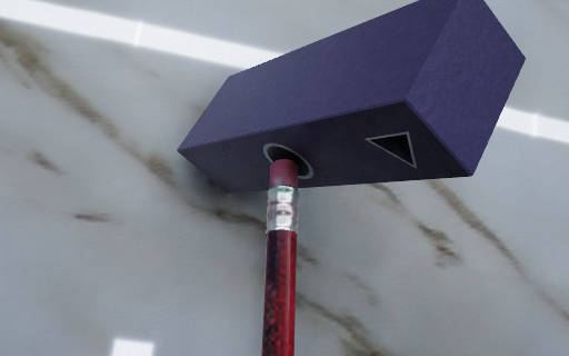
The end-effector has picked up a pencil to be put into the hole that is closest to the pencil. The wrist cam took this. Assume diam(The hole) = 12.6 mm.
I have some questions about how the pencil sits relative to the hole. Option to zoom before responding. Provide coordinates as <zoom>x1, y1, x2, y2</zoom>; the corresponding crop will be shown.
<zoom>170, 130, 330, 290</zoom>
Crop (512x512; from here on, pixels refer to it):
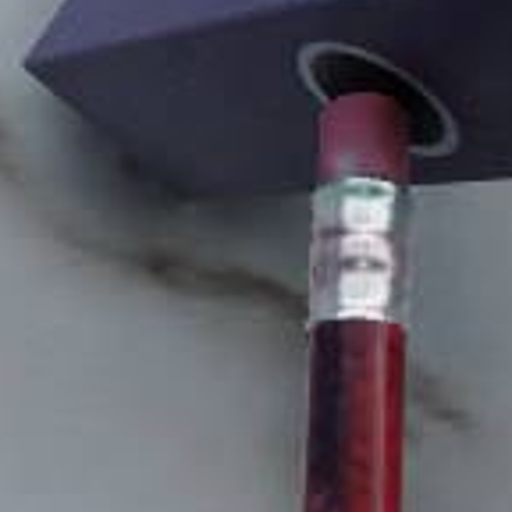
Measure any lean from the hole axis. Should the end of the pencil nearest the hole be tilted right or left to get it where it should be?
right
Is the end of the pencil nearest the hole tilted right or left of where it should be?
left
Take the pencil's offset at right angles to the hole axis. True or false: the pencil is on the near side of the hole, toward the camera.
True
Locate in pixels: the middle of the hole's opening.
(377, 100)
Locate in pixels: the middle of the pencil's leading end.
(366, 108)
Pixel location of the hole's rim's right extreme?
(443, 140)
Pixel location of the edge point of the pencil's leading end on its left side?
(322, 102)
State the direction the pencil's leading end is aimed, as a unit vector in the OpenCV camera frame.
[0.03, -0.91, 0.42]
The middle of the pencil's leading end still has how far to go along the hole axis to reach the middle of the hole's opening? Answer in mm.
2 mm
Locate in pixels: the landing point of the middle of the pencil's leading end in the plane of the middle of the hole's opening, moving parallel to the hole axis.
(378, 88)
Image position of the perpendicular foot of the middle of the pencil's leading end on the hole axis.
(365, 119)
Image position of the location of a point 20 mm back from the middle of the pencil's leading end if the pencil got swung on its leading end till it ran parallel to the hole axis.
(242, 311)
